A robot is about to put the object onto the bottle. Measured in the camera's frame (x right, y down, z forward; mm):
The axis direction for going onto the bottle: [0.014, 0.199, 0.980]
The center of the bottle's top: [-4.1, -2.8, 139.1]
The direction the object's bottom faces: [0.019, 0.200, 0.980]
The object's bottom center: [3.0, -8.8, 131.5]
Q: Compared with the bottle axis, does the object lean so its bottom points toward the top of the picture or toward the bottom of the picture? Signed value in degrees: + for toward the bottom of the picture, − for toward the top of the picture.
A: 0

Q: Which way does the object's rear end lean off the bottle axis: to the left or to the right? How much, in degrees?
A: 0 deg

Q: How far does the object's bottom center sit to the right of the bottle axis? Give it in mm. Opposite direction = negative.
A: 7.2

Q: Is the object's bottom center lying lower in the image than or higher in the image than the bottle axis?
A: Higher
